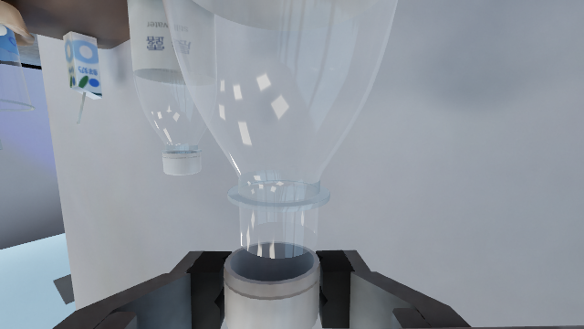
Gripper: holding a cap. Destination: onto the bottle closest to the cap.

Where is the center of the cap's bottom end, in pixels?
(272, 258)

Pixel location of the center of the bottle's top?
(279, 196)

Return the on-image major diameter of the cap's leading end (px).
96 px

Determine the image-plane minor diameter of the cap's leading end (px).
44 px

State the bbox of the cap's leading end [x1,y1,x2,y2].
[223, 241, 319, 285]

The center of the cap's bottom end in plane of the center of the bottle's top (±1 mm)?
No

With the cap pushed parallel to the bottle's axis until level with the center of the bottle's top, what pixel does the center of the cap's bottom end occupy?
(273, 198)

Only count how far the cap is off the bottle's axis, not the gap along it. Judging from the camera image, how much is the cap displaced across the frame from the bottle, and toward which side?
2 mm toward the left

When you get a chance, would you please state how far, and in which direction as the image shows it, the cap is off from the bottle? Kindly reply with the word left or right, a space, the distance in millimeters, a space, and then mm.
left 2 mm

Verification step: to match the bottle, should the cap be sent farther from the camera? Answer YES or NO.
YES

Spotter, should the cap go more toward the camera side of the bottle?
No

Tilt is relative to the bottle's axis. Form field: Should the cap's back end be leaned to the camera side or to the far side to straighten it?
The back end should be leaned 7° to the far side.

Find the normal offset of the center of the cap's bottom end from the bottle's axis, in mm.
4 mm
